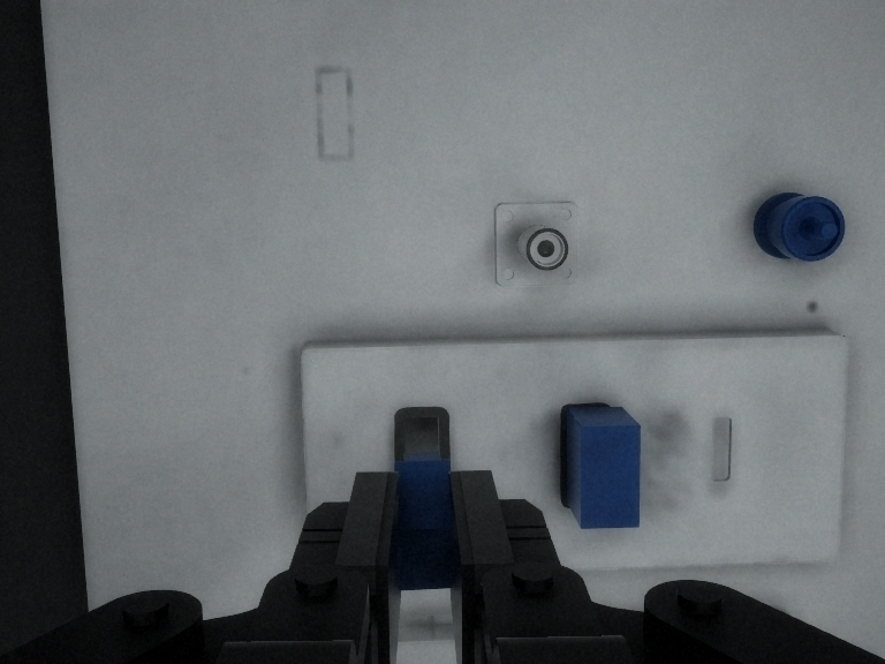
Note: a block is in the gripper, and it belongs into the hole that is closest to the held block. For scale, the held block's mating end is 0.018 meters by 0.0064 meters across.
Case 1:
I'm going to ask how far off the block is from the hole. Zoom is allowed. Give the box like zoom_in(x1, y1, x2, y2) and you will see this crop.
zoom_in(280, 340, 590, 650)
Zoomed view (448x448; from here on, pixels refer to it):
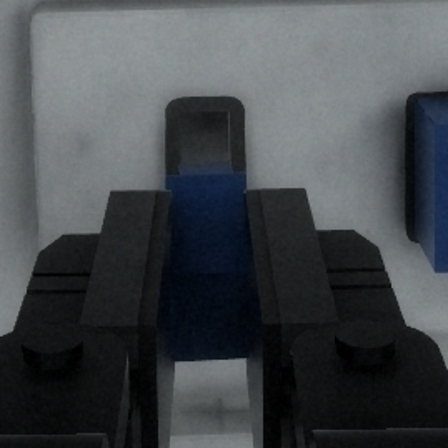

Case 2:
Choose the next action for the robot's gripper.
Shift the block 2.5 mm farther from the camera. Then push it straight in.

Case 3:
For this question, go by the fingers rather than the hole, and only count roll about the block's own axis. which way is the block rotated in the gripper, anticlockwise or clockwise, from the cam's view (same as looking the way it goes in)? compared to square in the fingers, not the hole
anticlockwise

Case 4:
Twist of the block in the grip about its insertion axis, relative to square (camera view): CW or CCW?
CCW

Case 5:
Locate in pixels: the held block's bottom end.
(208, 230)

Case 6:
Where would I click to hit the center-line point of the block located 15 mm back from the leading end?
(209, 275)

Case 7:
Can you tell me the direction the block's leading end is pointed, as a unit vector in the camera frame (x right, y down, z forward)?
[-0.02, -0.17, 0.99]

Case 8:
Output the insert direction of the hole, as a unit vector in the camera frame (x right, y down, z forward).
[-0.04, -0.15, 0.99]

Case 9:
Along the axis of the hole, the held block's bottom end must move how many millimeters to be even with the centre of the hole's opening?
32.8 mm

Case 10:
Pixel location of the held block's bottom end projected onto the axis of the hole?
(211, 250)

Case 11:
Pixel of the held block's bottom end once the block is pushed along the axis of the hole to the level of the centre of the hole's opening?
(203, 159)

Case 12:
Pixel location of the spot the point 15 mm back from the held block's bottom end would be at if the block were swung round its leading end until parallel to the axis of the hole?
(211, 273)
